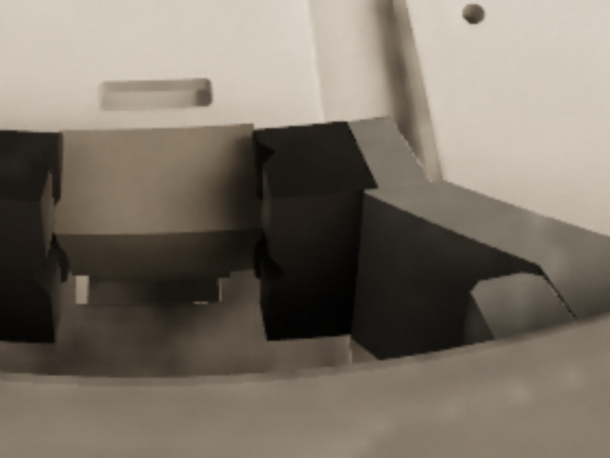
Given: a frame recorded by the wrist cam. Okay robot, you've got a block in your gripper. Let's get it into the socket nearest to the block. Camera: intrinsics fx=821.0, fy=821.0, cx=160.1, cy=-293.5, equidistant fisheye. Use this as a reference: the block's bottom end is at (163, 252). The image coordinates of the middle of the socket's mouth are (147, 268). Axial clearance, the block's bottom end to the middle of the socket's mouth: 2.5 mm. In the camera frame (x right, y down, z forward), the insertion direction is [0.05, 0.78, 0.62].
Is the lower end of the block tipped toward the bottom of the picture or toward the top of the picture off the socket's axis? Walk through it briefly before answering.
Lower end at (163, 252)
20 mm back along its center line: (159, 199)
If it were straight, that would be at (153, 211)
The difference has a component of 12.4 px toward the top of the picture
At about 8.39 px/mm, that's 12.4 / 8.39 = 1.5 mm
Its back end leans asin(1.5 / 20) = 4° that way, so its lower end points toward the bottom of the picture
Final answer: Down

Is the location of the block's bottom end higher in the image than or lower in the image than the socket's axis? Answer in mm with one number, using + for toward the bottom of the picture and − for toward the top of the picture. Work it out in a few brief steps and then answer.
Lower end at (163, 252), socket at (147, 268)
Gap along the axis ≈ 2.5 mm
Pushed straight in, it lands at (164, 256)
Its miss has a component of 12.3 px toward the top of the picture
Scale that way ≈ 6.95 px/mm
Offset = 12.3 / 6.95 = 1.8 mm
Final answer: -1.8

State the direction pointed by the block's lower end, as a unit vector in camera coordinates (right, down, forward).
[0.02, 0.83, 0.56]
